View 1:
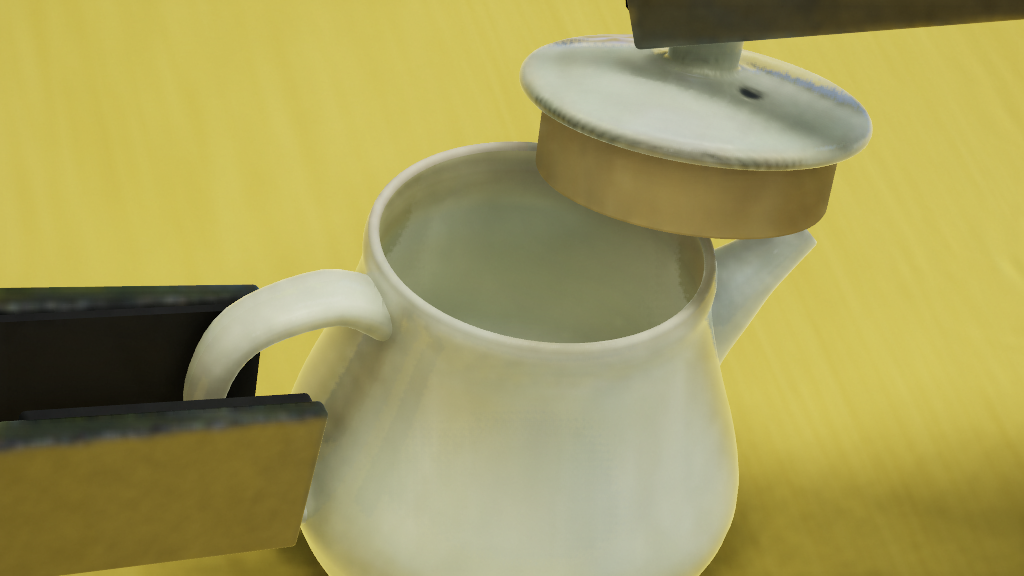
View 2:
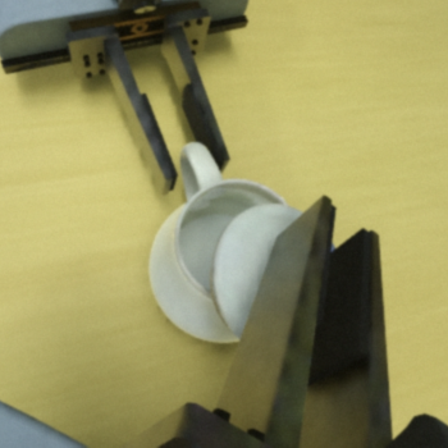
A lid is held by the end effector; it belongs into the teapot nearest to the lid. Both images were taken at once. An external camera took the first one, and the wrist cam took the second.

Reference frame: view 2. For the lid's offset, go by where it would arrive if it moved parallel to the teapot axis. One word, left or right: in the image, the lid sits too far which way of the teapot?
right
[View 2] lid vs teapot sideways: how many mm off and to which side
9.6 mm, right
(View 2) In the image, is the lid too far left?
No
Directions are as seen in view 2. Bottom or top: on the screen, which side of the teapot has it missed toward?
bottom
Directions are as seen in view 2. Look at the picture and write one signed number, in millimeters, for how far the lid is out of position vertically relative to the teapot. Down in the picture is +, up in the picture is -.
+23.1 mm
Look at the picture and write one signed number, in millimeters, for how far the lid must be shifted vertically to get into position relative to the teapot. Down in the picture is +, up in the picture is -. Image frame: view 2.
-23.1 mm
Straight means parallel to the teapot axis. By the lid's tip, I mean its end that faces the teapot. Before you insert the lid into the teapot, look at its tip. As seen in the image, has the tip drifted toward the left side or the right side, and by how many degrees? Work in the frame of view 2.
The left side, 15 degrees
